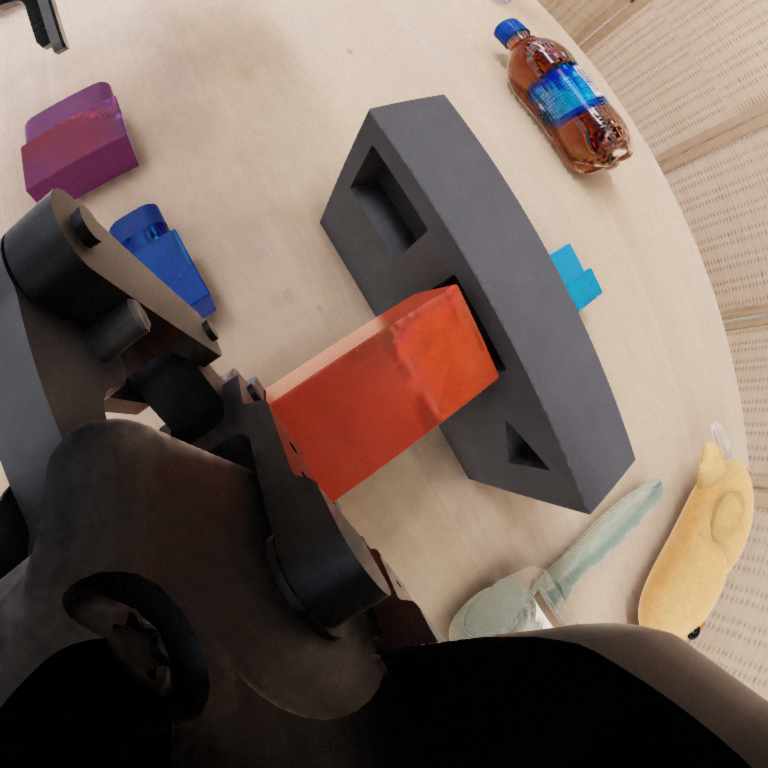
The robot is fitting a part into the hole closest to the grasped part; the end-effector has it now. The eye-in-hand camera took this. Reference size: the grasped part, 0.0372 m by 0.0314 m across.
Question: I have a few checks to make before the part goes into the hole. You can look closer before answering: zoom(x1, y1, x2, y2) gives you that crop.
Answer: zoom(230, 170, 570, 510)
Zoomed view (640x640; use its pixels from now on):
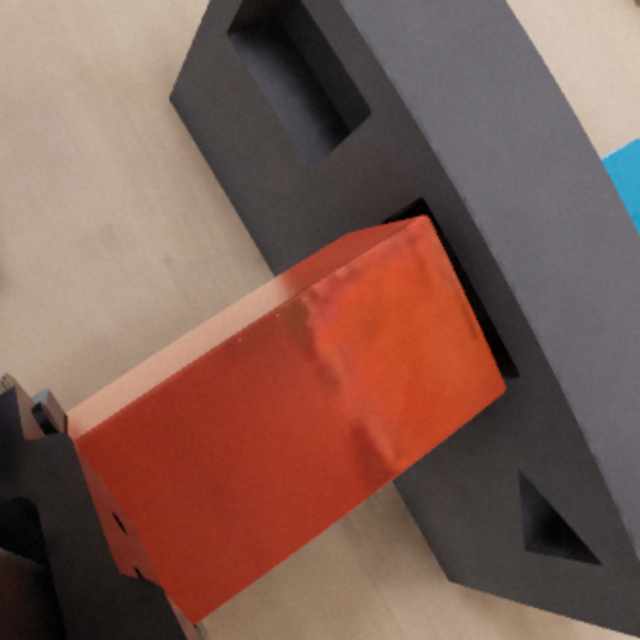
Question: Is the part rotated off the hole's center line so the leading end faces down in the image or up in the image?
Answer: Up
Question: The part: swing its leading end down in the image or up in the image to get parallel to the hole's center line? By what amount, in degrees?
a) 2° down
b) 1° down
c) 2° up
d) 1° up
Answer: a
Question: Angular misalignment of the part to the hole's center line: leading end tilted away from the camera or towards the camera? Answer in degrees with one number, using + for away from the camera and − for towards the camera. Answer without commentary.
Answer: -3
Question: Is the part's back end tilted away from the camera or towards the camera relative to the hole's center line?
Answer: Away
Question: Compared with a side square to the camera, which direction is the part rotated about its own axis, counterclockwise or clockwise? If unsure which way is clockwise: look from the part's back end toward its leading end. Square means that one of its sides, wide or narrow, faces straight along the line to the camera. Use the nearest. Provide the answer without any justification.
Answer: Clockwise
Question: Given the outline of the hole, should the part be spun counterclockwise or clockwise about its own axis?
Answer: Counterclockwise
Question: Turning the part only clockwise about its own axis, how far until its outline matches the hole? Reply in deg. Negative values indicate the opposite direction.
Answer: -9
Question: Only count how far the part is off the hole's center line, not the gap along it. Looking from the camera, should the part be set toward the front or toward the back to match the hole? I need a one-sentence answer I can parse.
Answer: It should be set toward the back.
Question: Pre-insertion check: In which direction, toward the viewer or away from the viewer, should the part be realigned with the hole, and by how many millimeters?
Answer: Away from the viewer, 2.6 mm
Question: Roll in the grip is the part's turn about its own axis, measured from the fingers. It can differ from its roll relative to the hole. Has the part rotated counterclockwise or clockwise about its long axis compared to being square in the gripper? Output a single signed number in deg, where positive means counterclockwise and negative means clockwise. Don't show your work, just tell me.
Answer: 1
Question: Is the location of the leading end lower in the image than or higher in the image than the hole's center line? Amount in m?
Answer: 0.0001 m higher
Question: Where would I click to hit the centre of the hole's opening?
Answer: (430, 302)
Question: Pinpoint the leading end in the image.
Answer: (427, 304)
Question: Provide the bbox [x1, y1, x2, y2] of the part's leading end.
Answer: [350, 212, 511, 388]
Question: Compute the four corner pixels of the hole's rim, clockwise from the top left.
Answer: (351, 240), (422, 195), (521, 377), (435, 389)
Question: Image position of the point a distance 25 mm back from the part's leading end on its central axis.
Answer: (330, 370)
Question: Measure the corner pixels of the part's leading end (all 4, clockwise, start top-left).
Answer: (350, 230), (428, 212), (511, 388), (425, 375)
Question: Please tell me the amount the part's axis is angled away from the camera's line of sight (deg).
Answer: 62
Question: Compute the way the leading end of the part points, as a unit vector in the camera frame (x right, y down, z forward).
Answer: [0.80, -0.55, 0.25]
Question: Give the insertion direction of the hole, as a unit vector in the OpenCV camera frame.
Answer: [0.80, -0.52, 0.30]
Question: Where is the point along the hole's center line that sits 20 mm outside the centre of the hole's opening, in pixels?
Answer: (355, 349)
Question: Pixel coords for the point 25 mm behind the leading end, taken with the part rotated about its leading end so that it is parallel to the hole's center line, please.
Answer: (330, 365)
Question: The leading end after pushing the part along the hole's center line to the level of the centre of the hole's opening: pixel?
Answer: (435, 298)
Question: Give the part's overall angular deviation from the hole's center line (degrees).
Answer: 4
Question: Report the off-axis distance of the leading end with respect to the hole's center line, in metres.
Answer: 0.0026
